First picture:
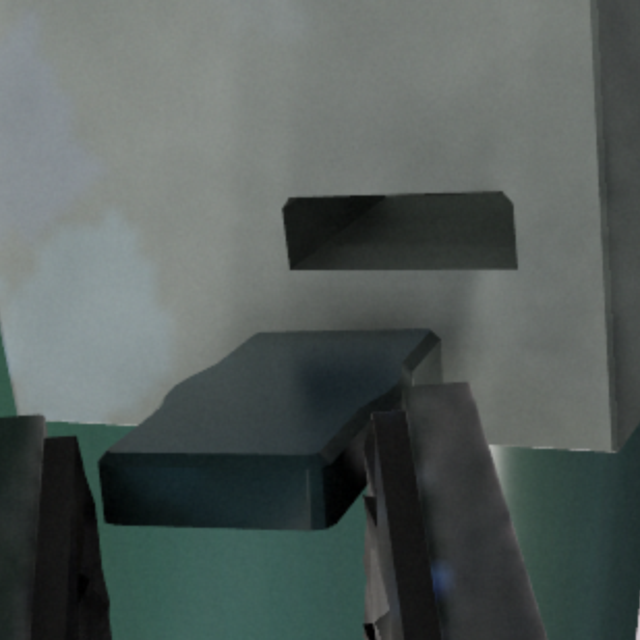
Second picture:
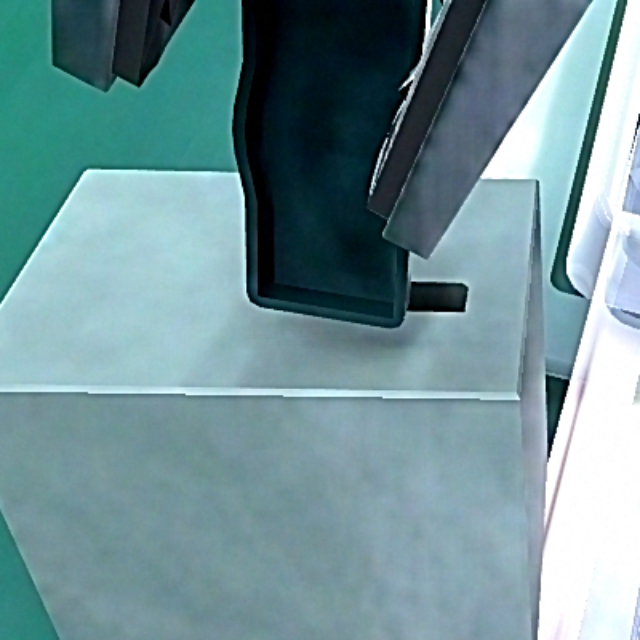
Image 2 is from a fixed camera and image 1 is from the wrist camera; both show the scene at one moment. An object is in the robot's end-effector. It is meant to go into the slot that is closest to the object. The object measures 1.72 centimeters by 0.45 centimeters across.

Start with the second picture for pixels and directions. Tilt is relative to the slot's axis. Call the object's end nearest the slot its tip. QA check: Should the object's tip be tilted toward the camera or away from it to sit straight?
The tip should be tilted 4° away from the camera.

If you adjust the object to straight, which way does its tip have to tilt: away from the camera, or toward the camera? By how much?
Away from the camera, 4 degrees

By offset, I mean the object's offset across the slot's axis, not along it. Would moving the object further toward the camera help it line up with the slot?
No

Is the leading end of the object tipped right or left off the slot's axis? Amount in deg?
left, 10 deg

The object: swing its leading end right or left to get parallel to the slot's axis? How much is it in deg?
right, 10 deg

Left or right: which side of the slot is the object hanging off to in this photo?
left

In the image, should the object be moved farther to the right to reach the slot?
Yes

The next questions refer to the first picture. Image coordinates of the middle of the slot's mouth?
(395,232)

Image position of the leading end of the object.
(347,357)

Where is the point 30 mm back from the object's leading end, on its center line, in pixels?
(223,477)

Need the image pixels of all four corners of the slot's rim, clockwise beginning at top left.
(280,197), (512,191), (517,269), (289,270)

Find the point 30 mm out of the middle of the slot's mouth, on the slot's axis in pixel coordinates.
(214,379)

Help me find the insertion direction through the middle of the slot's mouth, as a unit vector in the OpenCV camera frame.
[0.52, -0.44, 0.73]

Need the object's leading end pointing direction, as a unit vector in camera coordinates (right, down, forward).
[0.40, -0.34, 0.85]

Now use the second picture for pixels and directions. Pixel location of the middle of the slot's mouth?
(379,295)

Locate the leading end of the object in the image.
(329,308)

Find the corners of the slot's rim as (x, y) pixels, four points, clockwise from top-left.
(297,279), (469,282), (464,312), (287,309)

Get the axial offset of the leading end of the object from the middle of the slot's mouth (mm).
4 mm

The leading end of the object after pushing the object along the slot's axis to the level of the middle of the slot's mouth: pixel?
(335,340)

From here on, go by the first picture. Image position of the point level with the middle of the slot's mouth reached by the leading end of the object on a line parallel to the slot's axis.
(366,339)

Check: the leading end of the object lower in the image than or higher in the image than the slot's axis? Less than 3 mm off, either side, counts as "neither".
lower

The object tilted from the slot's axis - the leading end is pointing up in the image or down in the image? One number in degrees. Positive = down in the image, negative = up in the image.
8

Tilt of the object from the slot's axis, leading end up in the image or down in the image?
down
